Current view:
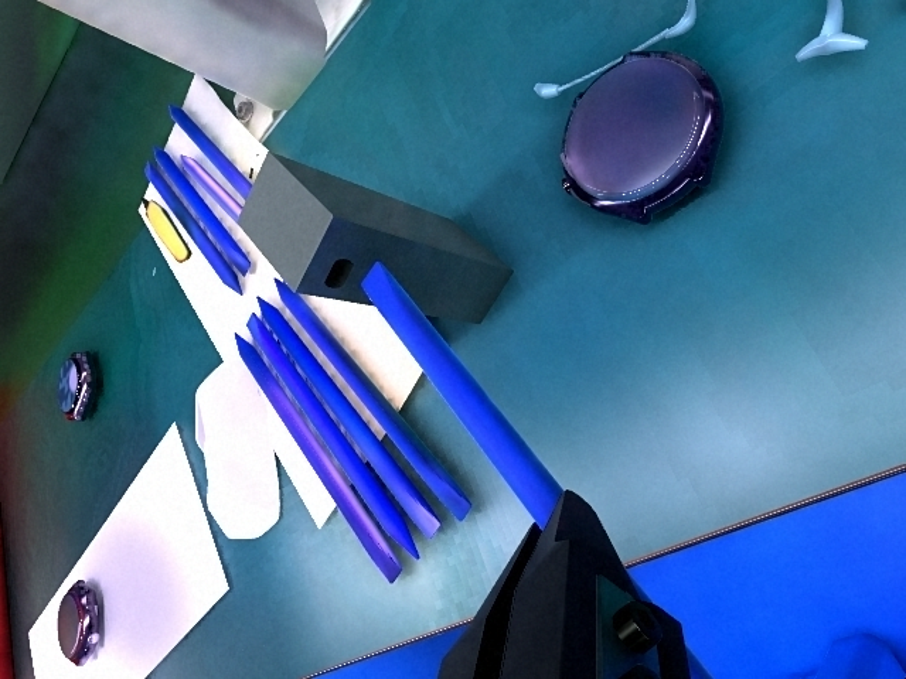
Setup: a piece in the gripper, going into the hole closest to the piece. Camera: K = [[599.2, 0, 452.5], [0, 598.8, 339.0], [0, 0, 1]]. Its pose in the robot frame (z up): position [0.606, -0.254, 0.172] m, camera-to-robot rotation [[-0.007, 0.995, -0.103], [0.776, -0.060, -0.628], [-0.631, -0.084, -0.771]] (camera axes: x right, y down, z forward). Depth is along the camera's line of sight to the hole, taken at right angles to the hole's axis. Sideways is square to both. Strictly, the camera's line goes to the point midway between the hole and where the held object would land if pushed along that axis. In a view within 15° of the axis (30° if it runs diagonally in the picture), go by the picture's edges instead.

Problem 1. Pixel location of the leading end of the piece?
[369, 272]
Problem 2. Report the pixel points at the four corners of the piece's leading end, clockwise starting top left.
[376, 259], [380, 260], [363, 285], [359, 284]
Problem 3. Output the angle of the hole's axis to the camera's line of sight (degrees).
45
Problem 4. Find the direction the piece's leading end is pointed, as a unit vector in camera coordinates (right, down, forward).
[-0.55, -0.68, 0.48]
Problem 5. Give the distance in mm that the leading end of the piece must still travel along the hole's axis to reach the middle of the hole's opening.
7.3 mm
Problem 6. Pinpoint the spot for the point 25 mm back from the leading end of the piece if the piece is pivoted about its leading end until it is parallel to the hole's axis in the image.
[424, 328]
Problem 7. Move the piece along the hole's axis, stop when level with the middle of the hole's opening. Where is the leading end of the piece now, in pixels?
[355, 258]
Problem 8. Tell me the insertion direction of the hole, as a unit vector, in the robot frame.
[-0.64, -0.77, 0.00]
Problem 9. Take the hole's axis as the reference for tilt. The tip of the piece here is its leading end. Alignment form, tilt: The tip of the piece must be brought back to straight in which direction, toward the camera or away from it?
The tip must be brought back 5° away from the camera.
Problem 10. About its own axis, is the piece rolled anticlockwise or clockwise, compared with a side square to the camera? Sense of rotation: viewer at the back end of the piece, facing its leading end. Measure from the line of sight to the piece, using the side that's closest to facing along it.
anticlockwise
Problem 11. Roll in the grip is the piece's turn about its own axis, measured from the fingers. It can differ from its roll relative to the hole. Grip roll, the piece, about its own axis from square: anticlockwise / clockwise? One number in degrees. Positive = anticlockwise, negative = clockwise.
-1
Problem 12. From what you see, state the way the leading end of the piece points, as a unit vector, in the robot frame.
[-0.72, -0.69, 0.04]
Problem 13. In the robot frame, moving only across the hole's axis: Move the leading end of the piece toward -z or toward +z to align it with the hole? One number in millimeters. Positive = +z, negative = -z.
+2.5
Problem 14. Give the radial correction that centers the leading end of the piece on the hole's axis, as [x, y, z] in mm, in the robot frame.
[4.2, -3.5, 2.5]
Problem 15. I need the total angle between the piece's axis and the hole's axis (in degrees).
7
